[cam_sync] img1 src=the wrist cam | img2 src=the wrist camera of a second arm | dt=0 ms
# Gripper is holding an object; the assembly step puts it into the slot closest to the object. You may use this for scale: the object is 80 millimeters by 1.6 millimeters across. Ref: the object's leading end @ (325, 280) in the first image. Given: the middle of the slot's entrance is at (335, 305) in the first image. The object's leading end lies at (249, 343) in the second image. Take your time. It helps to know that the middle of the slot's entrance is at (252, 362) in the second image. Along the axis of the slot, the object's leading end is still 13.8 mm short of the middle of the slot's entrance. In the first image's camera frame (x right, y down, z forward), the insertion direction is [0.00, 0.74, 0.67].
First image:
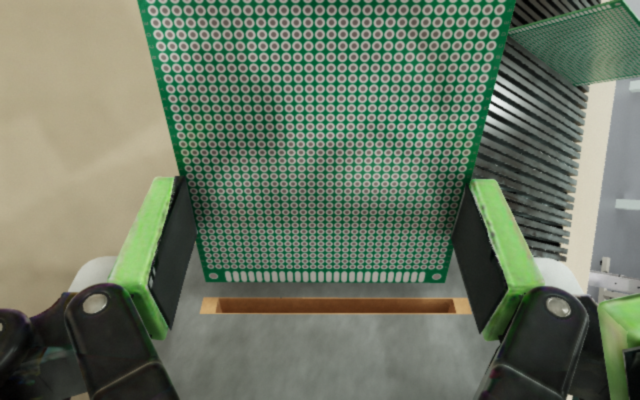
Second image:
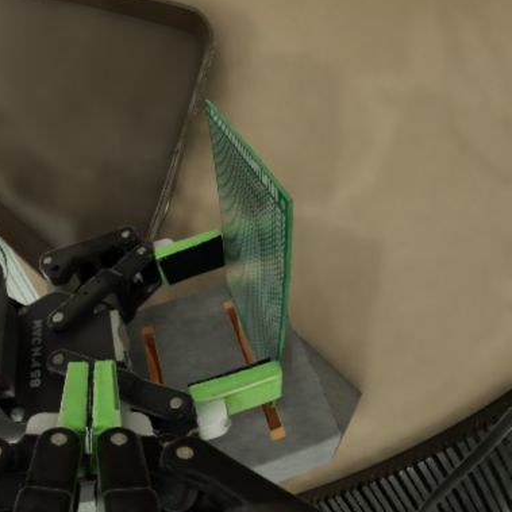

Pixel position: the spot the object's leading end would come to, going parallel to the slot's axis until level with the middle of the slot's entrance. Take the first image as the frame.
(324, 304)
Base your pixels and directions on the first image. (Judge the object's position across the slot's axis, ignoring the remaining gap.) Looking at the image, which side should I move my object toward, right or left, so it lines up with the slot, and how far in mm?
Right, 3.9 mm
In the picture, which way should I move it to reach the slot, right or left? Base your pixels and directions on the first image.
right
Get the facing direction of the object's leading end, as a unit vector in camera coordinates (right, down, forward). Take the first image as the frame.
[0.00, 0.79, 0.62]
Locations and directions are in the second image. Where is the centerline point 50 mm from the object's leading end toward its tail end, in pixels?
(249, 279)
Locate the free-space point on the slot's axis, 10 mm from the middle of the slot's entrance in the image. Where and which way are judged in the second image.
(251, 353)
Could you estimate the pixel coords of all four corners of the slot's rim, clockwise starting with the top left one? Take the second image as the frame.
(226, 309), (235, 306), (282, 426), (270, 431)
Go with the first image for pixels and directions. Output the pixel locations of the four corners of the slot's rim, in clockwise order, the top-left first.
(218, 298), (452, 298), (456, 313), (215, 313)
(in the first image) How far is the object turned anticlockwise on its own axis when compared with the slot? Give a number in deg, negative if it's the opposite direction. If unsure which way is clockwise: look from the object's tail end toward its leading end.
0
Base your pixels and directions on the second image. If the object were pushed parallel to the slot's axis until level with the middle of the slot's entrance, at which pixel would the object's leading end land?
(250, 357)
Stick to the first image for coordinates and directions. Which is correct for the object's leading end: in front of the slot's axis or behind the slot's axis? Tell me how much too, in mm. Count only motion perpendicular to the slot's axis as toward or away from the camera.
Behind, 0.2 mm
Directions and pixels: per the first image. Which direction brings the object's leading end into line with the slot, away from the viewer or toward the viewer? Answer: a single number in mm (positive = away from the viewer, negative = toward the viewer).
-0.2
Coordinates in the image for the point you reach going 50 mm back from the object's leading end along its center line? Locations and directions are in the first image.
(325, 154)
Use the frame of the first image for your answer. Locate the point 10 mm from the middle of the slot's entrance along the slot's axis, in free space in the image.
(336, 288)
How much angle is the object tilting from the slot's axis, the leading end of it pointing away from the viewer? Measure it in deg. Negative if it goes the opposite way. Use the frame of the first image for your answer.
-4
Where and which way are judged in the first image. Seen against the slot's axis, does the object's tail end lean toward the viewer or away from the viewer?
Away
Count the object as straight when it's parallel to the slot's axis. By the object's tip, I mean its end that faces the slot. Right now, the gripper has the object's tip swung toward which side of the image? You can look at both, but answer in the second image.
Left
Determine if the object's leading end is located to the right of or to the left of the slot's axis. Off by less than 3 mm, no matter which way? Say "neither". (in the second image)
neither
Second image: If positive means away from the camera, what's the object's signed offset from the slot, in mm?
+3.9 mm
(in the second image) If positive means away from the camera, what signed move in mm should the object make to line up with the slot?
-3.9 mm
